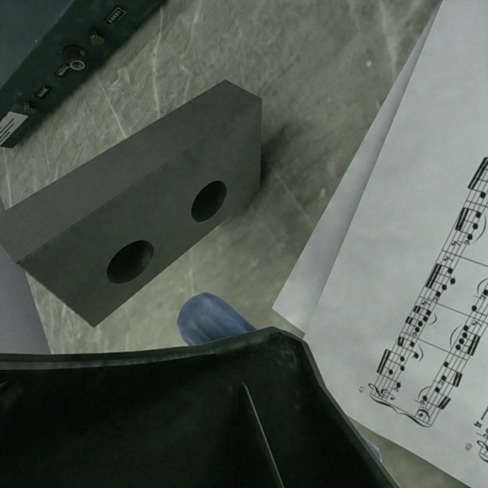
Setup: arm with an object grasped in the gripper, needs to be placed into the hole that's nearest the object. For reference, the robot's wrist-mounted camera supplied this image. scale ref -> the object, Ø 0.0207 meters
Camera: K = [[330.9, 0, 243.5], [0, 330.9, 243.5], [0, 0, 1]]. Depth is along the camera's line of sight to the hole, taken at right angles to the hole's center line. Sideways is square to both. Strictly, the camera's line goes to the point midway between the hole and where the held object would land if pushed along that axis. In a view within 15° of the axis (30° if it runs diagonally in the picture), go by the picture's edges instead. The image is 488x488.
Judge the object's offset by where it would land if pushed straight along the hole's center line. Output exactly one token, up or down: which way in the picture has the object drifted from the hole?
up

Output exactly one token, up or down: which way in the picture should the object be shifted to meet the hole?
down

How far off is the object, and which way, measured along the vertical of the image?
4 mm toward the top
